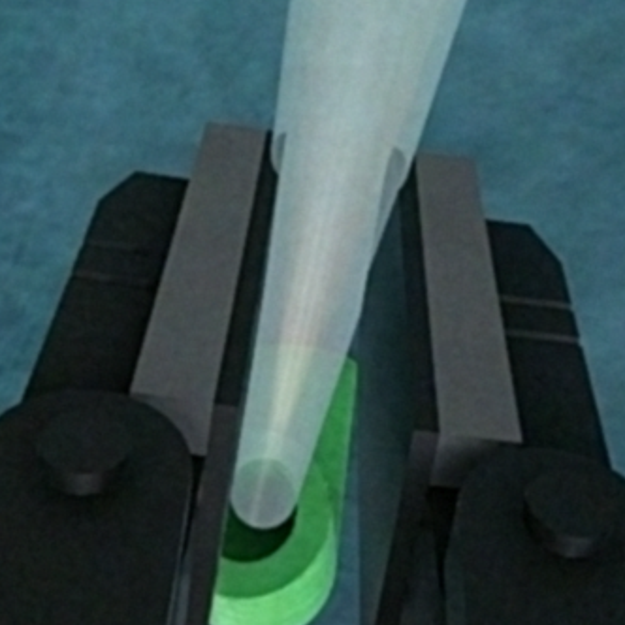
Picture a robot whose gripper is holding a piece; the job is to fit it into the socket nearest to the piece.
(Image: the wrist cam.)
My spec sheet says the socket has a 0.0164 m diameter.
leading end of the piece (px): (263, 492)
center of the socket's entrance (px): (247, 510)
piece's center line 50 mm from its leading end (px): (280, 420)
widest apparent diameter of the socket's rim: 104 px
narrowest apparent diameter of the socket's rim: 98 px
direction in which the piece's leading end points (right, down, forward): [-0.09, 0.51, 0.85]
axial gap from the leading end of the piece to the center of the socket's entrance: 4.3 mm
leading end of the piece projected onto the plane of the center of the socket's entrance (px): (265, 500)

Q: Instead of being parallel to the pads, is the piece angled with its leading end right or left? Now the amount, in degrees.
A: right, 0.5°

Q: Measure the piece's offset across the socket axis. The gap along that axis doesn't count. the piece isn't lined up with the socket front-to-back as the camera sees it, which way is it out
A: back, away from the camera

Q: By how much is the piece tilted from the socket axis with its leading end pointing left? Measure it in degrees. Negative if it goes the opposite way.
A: 4.6

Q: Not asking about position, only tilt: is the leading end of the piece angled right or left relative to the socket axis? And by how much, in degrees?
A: left, 4.6°

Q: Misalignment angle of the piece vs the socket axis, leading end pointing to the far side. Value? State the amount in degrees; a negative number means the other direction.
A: 7.7

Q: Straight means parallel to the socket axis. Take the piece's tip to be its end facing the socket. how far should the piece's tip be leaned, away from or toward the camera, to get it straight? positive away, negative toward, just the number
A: -7.7°
